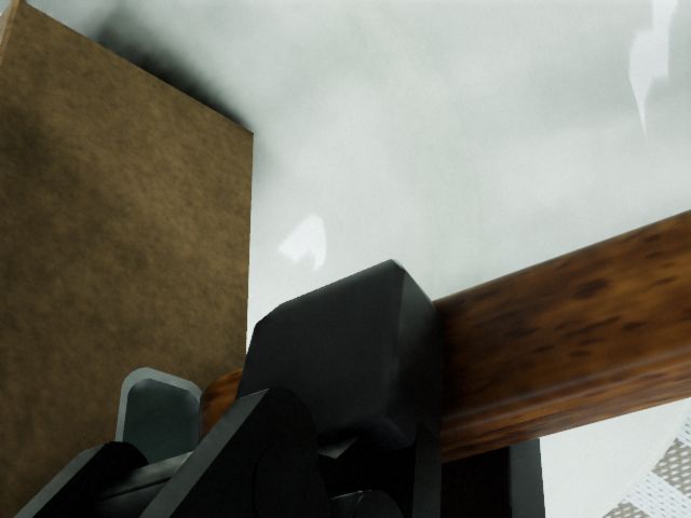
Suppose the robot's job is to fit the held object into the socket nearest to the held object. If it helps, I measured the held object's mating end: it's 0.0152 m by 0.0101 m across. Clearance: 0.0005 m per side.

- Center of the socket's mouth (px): [163, 445]
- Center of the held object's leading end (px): [214, 450]
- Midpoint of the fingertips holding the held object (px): [404, 332]
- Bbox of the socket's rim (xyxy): [118, 378, 203, 516]
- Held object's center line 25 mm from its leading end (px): [391, 396]
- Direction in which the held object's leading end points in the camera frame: [-0.81, 0.34, 0.49]
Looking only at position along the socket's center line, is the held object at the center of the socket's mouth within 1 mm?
No
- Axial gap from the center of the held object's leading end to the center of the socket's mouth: 5.8 mm
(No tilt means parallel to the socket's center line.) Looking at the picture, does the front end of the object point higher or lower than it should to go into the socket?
higher
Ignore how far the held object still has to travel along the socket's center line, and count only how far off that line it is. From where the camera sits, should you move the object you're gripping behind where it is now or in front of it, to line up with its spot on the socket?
In front
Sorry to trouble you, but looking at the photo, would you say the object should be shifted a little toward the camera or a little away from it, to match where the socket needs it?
toward
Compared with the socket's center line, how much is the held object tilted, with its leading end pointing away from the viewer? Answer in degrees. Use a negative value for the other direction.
-7.6
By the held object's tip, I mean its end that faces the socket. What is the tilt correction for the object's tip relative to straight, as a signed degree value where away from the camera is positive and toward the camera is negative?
+7.6°
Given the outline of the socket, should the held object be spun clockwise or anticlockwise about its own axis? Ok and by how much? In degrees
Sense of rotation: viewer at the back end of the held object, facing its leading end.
3.6 degrees clockwise
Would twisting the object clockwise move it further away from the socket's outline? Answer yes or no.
No
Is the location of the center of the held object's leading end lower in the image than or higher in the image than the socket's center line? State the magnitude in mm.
3.2 mm lower
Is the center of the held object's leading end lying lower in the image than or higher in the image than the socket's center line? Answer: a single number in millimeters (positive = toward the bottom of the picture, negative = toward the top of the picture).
3.2
